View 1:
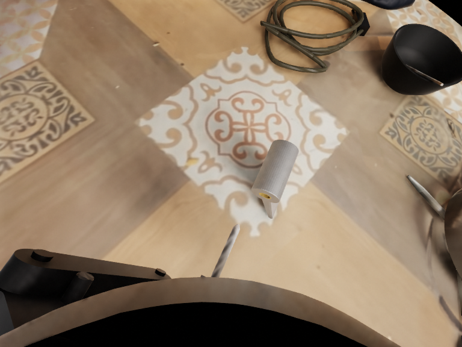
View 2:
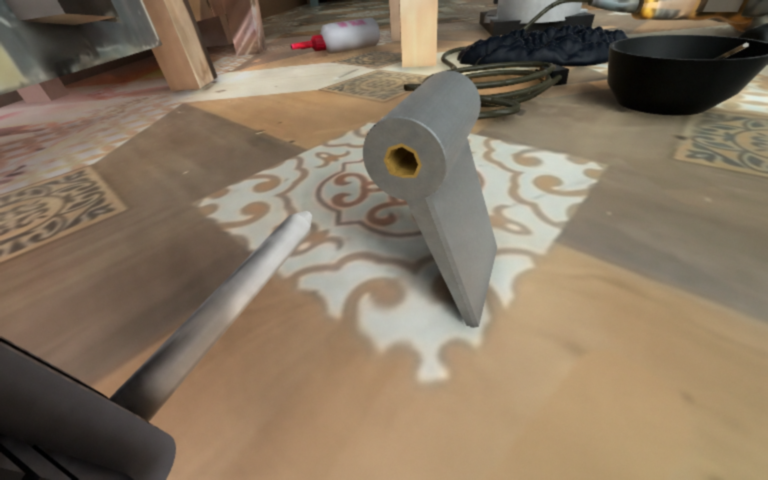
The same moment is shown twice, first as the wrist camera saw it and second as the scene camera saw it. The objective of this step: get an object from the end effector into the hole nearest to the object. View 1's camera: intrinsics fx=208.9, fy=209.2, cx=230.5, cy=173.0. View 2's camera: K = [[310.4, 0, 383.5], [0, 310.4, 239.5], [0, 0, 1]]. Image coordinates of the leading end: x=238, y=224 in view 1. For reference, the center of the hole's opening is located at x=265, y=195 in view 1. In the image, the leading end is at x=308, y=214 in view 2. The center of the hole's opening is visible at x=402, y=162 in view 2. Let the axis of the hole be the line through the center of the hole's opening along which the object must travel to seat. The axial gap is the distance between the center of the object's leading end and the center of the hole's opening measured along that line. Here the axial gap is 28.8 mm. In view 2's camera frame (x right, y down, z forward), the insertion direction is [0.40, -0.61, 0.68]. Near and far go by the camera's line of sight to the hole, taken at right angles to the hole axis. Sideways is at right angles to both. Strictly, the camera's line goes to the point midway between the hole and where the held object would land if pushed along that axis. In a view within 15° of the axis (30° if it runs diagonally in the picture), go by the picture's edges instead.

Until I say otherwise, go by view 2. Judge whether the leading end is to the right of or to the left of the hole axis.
left
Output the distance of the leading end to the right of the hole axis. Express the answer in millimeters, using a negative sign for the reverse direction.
-8
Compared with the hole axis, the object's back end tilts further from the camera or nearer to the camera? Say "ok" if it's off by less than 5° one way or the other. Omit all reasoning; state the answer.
ok
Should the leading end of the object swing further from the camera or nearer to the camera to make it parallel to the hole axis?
further
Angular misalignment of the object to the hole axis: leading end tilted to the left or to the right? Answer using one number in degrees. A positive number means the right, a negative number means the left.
-2
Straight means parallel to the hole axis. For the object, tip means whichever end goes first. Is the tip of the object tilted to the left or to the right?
The tip is tilted to the left.
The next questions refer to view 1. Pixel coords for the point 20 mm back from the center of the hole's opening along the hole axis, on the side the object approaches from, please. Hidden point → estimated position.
x=255, y=219
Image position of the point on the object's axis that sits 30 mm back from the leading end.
x=220, y=264
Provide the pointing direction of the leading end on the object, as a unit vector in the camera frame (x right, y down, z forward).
[0.42, -0.86, 0.28]
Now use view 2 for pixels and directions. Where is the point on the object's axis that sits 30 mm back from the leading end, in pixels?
x=195, y=338
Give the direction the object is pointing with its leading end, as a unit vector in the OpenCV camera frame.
[0.39, -0.65, 0.65]
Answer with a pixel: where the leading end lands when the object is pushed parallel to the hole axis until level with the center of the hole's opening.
x=367, y=155
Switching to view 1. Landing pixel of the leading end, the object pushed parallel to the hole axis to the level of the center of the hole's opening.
x=253, y=189
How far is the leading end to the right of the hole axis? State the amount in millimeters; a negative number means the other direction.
-10
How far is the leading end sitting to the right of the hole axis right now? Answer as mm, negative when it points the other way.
-10
